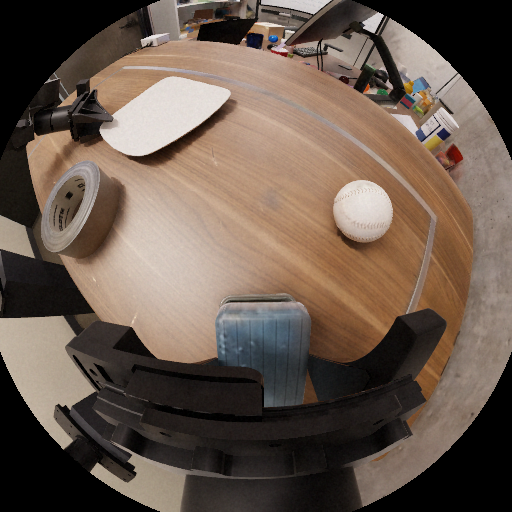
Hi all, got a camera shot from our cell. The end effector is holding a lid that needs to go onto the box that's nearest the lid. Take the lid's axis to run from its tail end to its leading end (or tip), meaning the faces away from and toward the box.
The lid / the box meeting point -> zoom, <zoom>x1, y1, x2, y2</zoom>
<zoom>160, 260, 340, 440</zoom>
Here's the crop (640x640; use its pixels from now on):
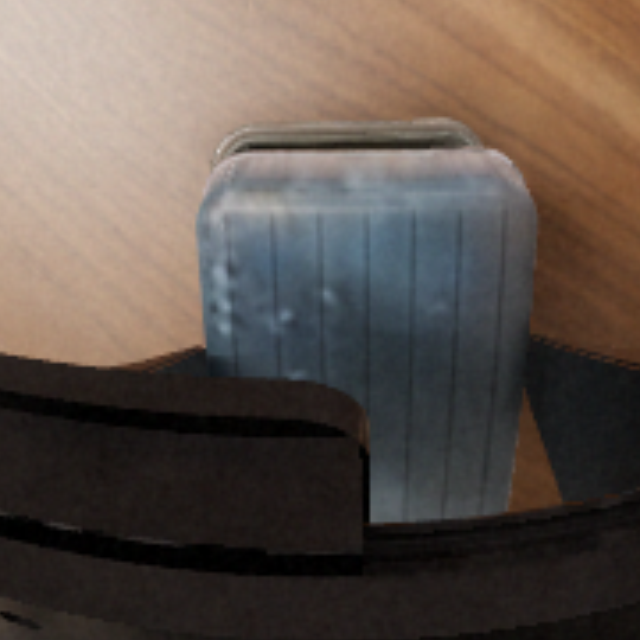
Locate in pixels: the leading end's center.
(365, 366)
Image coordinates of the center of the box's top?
(357, 334)
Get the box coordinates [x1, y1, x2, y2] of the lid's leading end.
[201, 144, 526, 517]
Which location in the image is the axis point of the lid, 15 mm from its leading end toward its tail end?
(367, 397)
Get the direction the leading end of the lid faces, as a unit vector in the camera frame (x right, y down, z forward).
[0.01, 0.01, 1.00]
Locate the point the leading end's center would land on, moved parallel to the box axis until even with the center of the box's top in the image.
(359, 347)
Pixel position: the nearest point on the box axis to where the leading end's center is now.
(363, 351)
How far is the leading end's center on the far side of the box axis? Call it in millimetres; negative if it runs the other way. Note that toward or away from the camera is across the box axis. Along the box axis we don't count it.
4
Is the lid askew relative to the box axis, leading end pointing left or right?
Right
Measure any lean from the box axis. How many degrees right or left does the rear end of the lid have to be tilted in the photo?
8° right.
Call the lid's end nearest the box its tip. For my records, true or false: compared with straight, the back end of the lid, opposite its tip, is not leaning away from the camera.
False
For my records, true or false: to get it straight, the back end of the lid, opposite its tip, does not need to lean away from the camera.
True
